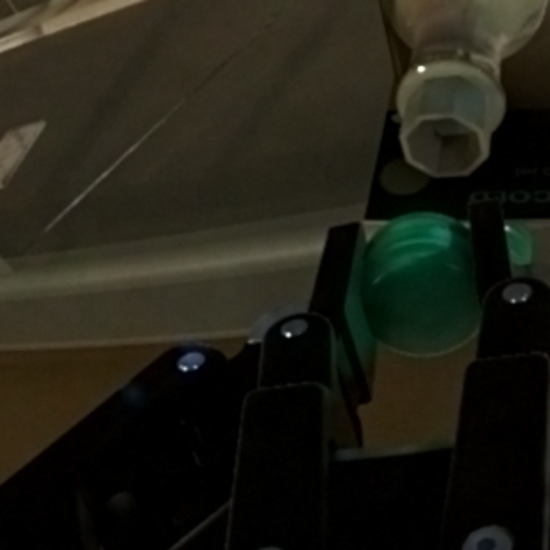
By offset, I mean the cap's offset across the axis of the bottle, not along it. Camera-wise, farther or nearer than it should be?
Farther
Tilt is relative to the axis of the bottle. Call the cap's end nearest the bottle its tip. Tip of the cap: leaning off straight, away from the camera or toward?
Away
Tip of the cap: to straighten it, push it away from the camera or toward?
Toward
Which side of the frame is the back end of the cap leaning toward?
Right
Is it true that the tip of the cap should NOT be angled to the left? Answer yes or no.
yes
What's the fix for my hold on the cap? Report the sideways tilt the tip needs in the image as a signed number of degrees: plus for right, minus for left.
5°
